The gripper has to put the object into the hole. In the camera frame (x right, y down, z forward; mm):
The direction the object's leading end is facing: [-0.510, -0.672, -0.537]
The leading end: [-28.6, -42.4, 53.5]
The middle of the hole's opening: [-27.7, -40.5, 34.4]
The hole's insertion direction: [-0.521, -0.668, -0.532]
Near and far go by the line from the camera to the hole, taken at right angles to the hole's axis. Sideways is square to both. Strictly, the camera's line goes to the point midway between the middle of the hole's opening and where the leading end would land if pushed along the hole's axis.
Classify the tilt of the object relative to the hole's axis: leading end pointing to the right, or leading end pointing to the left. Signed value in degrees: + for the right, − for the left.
1
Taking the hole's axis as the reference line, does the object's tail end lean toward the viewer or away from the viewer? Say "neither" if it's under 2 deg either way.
neither
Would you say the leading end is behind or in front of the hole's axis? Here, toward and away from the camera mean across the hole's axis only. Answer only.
behind
